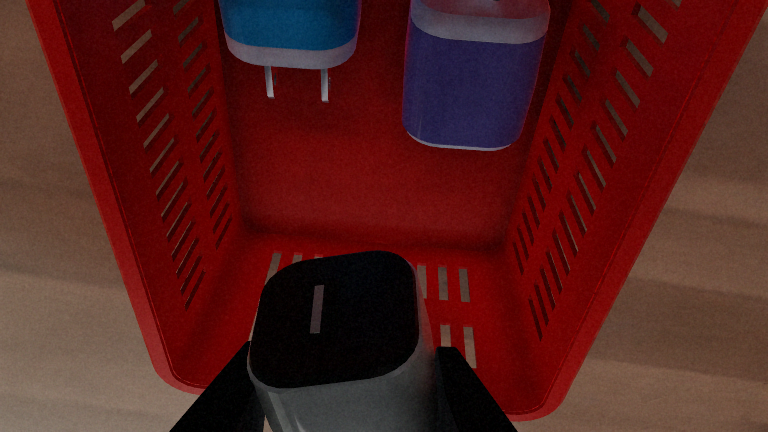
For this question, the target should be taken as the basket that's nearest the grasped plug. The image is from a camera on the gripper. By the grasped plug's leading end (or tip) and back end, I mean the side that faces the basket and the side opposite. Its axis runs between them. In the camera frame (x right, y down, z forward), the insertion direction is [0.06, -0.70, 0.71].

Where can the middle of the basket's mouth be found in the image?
[368, 234]
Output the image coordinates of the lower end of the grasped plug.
[355, 310]
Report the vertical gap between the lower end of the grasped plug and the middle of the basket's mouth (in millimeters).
12
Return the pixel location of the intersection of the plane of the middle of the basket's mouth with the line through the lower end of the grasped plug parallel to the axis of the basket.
[360, 264]
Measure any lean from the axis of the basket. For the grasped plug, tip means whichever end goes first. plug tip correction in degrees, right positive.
3
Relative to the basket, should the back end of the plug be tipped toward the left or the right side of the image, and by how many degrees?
Toward the left side, 3 degrees
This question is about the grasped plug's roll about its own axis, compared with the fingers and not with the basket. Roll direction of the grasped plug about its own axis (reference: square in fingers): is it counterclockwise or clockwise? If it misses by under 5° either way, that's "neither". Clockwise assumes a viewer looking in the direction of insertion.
counterclockwise
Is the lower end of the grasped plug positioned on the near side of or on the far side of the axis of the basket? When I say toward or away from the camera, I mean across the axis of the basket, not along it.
far side
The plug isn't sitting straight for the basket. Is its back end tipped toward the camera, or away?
Toward
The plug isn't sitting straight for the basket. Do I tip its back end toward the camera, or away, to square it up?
Away
